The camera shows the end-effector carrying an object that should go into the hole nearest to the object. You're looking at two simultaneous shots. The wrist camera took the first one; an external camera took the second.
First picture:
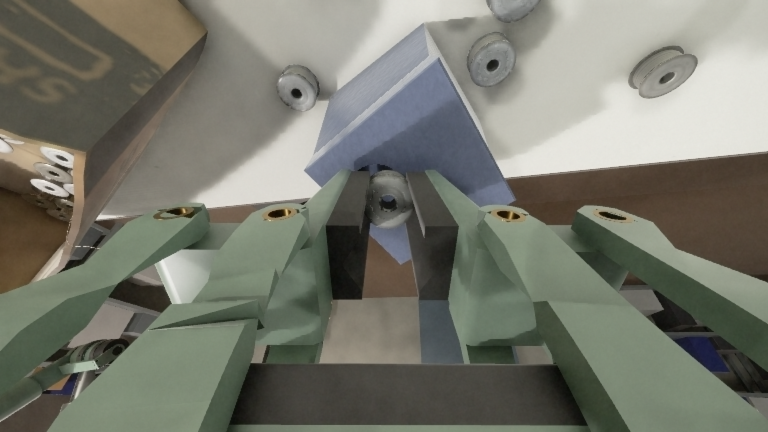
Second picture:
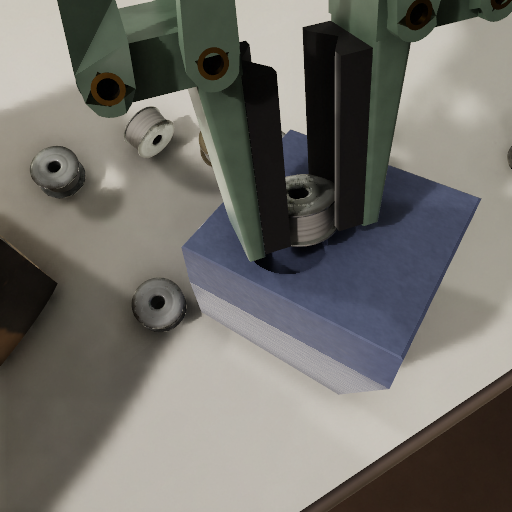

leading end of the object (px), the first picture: (387, 195)
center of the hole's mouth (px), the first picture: (376, 190)
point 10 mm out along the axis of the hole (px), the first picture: (376, 202)
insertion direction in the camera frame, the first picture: [-0.03, -0.56, 0.83]
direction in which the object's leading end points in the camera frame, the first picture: [0.01, -0.33, 0.94]
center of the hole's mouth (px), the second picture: (286, 240)
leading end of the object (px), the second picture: (302, 225)
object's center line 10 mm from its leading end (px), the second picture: (299, 197)
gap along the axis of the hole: 5 mm
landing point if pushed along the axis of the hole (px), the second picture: (301, 235)
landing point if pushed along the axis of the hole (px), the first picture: (387, 190)

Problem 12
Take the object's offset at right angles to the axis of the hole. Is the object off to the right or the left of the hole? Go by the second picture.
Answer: It's off to the right.

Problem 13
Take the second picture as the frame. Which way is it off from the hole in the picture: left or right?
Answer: Right

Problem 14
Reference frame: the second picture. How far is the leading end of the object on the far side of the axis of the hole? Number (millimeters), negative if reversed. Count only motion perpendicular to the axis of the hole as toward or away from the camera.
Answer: 2

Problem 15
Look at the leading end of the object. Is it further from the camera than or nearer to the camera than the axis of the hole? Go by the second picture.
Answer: further

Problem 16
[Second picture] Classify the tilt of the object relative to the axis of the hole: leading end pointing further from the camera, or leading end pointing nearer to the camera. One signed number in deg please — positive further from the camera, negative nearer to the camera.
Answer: -12.3

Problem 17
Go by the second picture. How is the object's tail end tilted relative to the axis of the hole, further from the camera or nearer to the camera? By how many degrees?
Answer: 12.3° further

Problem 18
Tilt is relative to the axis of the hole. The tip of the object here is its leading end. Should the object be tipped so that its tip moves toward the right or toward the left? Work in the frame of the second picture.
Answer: Its tip should move toward the left.

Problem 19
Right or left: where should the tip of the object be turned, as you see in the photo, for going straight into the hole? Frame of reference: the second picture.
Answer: left
